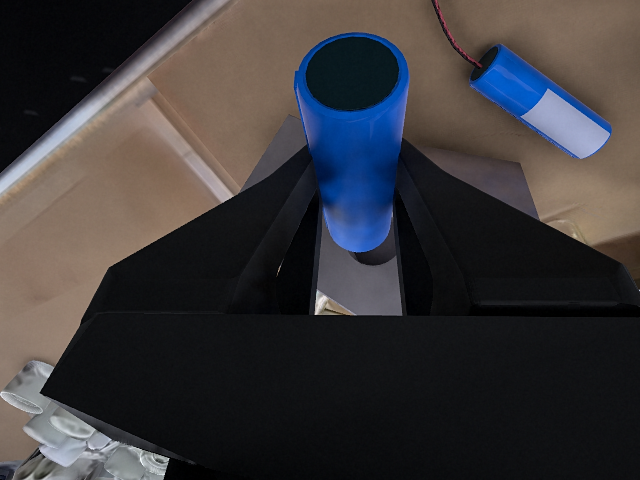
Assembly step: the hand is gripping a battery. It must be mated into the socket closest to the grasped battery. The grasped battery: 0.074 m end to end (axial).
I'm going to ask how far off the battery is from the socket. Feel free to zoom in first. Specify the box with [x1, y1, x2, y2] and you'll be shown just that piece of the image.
[140, 0, 470, 330]
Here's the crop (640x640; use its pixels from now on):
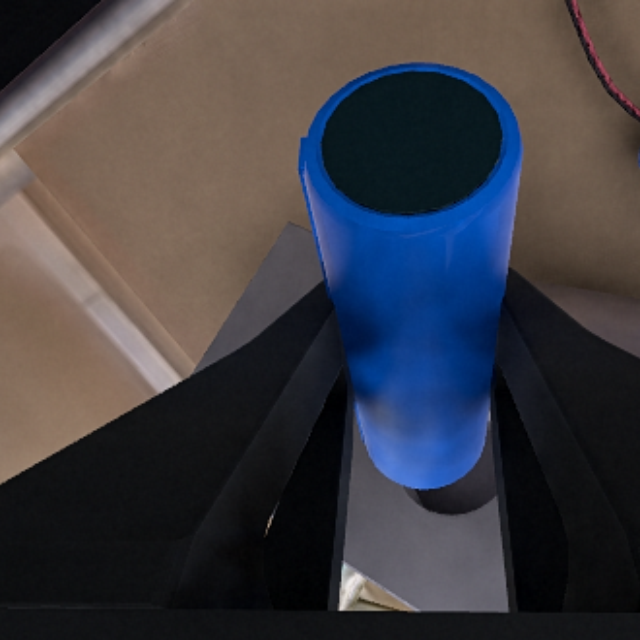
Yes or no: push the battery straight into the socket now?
No. Tilt the battery's tail end 12° to the left and 6° toward the bottom of the picture, pivoting on its leading end. Shift the battery 5 mm toward the top of the picture. Then push it straight in.
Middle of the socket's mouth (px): [451, 457]
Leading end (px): [423, 436]
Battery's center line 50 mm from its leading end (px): [415, 280]
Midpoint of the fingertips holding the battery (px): [420, 307]
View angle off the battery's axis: 23°
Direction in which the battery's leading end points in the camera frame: [0.11, 0.36, 0.93]
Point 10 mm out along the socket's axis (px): [442, 445]
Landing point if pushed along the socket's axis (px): [456, 478]
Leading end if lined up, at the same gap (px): [417, 412]
